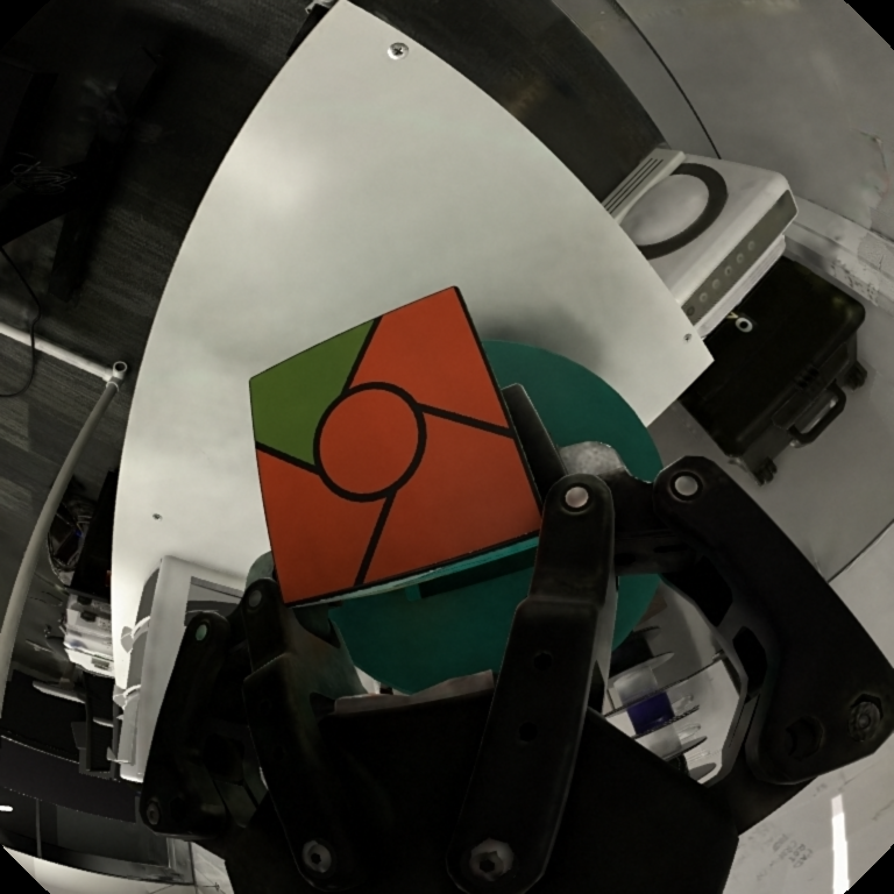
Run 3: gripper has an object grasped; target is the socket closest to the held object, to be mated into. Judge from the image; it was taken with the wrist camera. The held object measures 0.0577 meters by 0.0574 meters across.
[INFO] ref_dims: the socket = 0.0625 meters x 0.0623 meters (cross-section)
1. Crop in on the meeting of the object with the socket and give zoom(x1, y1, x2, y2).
zoom(220, 200, 700, 680)
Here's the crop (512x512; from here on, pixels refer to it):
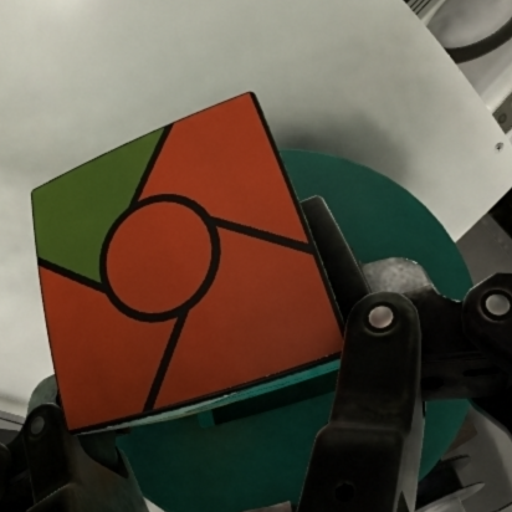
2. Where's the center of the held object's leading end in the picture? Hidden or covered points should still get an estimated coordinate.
(232, 306)
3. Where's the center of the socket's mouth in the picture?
(270, 313)
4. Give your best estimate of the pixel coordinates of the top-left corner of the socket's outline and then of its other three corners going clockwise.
(165, 260), (327, 214), (390, 372), (200, 428)
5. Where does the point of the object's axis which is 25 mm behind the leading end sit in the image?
(208, 290)
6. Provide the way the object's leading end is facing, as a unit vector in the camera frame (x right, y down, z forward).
[0.23, 0.26, 0.94]
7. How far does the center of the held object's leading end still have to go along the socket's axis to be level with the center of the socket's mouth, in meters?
0.0107 m
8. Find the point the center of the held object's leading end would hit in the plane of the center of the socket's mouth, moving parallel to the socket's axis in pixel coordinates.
(237, 318)
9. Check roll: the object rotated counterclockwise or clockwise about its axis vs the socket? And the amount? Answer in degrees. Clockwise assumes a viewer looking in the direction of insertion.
0.4° counterclockwise
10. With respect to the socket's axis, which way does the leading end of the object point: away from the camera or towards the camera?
away
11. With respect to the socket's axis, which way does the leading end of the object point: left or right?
right
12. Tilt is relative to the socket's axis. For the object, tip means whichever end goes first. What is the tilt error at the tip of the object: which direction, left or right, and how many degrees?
Right, 9.3°
